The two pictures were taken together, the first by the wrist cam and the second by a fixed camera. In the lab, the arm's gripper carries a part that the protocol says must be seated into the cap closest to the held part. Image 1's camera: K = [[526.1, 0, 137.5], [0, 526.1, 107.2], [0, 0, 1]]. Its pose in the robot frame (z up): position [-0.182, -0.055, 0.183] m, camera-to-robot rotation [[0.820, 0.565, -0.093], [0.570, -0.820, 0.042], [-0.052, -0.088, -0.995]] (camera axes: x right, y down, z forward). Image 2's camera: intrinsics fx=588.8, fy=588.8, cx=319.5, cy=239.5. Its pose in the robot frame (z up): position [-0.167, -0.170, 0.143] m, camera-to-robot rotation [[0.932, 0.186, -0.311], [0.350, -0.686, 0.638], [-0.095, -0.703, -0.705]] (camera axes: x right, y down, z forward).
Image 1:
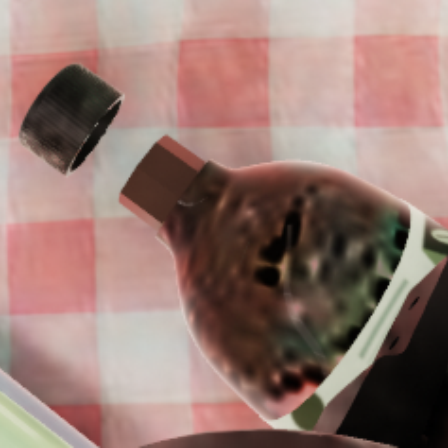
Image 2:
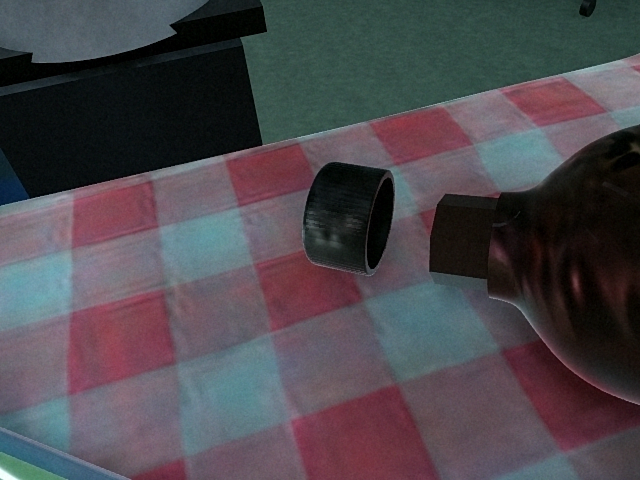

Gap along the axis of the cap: 15.8 mm
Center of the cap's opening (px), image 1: (96, 136)
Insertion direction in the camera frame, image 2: [-0.93, -0.18, 0.31]
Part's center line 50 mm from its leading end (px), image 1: (294, 278)
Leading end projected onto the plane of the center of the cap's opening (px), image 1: (96, 136)
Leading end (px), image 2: (439, 238)
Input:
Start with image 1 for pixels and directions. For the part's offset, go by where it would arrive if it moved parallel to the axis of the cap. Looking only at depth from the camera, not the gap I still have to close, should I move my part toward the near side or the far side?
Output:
Toward the near side.
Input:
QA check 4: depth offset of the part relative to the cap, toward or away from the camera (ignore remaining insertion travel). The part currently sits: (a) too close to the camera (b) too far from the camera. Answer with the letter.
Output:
b
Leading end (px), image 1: (142, 167)
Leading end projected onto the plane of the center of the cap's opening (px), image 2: (381, 227)
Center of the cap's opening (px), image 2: (380, 223)
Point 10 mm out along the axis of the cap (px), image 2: (418, 230)
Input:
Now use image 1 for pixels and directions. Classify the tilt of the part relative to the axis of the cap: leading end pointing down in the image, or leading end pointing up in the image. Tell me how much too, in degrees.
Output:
Up, 1°
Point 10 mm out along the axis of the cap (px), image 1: (125, 156)
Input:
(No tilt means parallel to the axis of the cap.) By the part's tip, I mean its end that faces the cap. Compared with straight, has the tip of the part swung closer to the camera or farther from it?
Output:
farther
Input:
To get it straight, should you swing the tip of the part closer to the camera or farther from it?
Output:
closer
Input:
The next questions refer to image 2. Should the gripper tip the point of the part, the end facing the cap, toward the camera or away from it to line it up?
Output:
Toward the camera
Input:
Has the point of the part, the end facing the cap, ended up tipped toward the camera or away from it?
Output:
Away from it
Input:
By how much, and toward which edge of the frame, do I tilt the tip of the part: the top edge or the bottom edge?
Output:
4° toward the top edge
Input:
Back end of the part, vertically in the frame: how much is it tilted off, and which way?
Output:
4°, up
